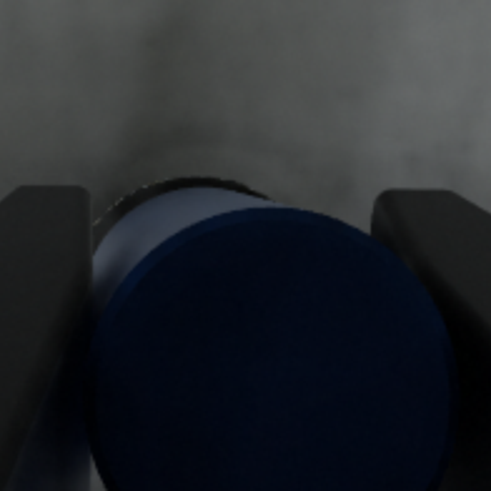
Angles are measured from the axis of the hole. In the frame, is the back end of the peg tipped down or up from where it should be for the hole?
up

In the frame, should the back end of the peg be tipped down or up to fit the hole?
down

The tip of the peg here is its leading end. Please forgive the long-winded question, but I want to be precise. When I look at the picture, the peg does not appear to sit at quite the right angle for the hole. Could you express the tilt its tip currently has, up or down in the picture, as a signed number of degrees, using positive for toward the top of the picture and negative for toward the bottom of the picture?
-7.2°
